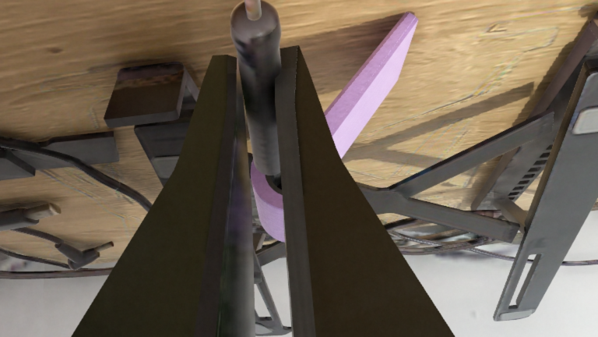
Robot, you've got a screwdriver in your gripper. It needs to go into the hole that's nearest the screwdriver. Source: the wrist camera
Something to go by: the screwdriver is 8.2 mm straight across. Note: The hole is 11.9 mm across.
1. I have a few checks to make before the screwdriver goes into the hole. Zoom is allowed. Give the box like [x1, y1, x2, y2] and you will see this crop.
[180, 50, 360, 230]
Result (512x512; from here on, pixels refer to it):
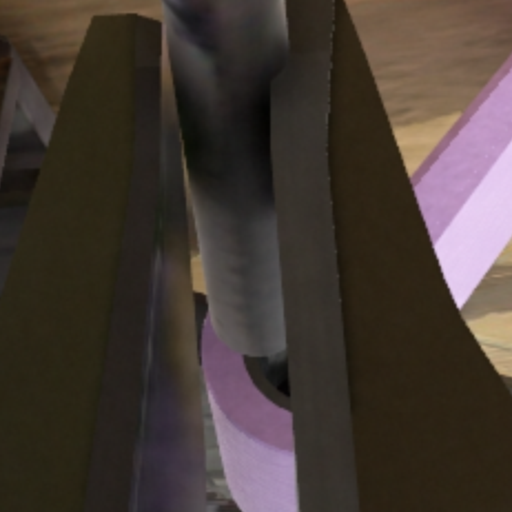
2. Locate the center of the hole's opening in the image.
(318, 343)
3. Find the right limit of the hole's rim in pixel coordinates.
(381, 340)
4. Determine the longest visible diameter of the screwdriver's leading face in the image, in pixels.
98 px
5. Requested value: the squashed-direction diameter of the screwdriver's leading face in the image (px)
89 px
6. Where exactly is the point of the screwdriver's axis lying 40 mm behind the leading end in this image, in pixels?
(232, 71)
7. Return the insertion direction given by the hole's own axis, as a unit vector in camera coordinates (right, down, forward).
[-0.01, 0.33, 0.94]
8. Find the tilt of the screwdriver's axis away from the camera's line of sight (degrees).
22.7 degrees
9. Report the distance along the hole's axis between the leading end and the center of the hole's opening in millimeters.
18.2 mm
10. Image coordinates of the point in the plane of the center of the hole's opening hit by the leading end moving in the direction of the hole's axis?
(266, 381)
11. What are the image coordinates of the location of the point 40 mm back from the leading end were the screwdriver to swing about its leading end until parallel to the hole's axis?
(237, 98)
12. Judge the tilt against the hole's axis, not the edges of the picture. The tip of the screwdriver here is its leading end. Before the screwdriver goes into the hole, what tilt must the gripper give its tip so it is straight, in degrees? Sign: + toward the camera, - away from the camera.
-2.7°
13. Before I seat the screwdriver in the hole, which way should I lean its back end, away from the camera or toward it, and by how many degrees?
Toward the camera, by 2.7 degrees.
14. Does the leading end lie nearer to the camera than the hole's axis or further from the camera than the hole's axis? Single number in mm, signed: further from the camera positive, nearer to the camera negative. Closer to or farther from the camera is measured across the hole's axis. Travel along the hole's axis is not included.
-3.5
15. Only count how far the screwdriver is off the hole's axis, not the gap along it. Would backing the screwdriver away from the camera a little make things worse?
No
